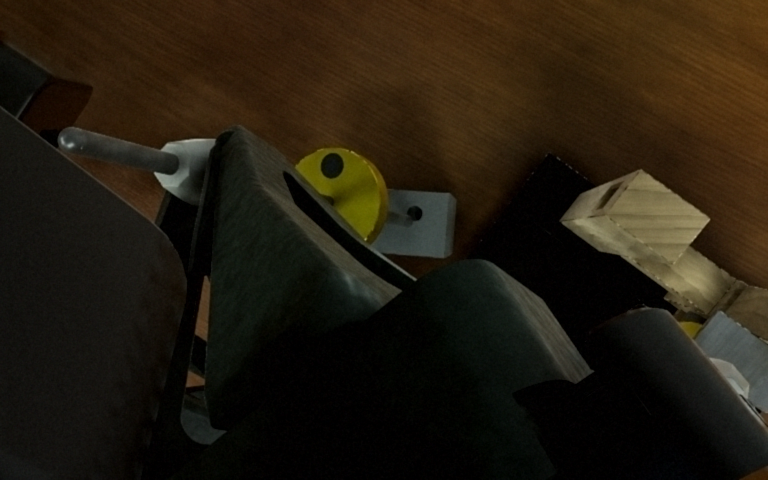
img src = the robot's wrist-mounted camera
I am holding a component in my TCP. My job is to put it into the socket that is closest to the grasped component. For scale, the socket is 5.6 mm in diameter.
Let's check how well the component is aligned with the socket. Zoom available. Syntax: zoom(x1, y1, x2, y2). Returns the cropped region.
zoom(360, 160, 460, 260)
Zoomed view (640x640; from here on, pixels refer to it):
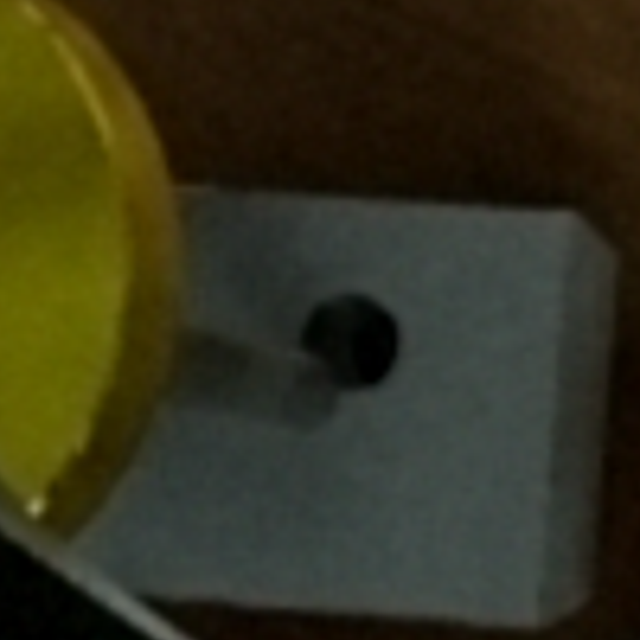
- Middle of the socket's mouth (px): (350, 342)
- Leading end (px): (325, 401)
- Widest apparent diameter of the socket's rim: 100 px
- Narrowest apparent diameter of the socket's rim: 98 px
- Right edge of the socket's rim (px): (399, 342)
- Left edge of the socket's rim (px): (300, 342)
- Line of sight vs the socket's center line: 7 degrees

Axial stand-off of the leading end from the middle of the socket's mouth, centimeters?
Hard to tell when looking along the axis: roughly 0.00 to 0.80 cm. A look from the side would help.
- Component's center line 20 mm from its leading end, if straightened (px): (278, 396)
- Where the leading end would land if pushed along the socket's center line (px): (328, 401)

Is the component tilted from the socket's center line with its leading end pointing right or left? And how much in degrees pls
13 degrees right

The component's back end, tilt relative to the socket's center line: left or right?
Left

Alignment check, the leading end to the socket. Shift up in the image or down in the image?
Up

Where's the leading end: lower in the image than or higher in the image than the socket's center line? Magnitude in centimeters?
0.33 cm lower

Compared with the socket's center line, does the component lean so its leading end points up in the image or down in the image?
Down

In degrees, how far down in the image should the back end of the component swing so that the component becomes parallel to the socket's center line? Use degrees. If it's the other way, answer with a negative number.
4

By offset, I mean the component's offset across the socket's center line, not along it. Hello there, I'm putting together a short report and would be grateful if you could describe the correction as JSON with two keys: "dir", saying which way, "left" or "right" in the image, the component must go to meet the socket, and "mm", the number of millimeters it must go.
{"dir": "right", "mm": 1.2}

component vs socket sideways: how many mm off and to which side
1.2 mm, left
